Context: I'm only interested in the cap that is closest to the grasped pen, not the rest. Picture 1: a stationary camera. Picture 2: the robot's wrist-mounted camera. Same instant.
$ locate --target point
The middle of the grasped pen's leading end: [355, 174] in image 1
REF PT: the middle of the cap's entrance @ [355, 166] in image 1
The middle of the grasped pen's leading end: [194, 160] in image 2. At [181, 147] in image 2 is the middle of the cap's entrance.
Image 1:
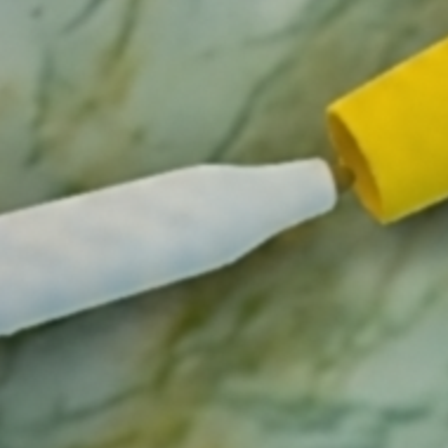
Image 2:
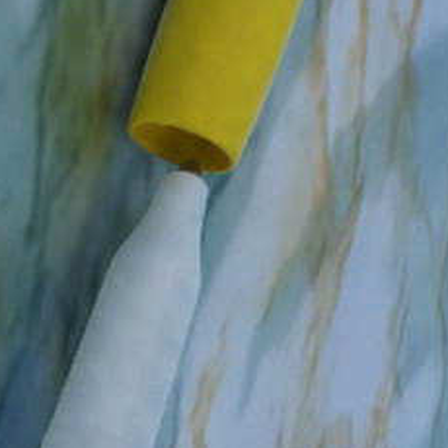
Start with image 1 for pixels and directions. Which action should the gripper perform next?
Tilt the grasped pen's back end 11° down in the image and 3° farther from the camera, pivoting on its leading end. Shift the grasped pen 1.4 mm farther from the camera. Then slide it straight in.
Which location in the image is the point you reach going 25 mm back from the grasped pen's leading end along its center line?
[53, 260]
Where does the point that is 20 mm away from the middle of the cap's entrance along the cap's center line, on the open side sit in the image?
[137, 278]
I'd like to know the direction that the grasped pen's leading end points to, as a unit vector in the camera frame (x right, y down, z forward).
[0.95, -0.29, 0.15]
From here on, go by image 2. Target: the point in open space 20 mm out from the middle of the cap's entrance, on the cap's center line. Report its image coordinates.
[106, 351]
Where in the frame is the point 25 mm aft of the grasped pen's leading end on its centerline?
[112, 405]
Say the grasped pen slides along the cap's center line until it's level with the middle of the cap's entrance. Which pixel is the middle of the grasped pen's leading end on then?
[196, 154]
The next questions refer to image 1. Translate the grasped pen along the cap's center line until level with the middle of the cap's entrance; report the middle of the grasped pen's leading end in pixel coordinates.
[362, 171]
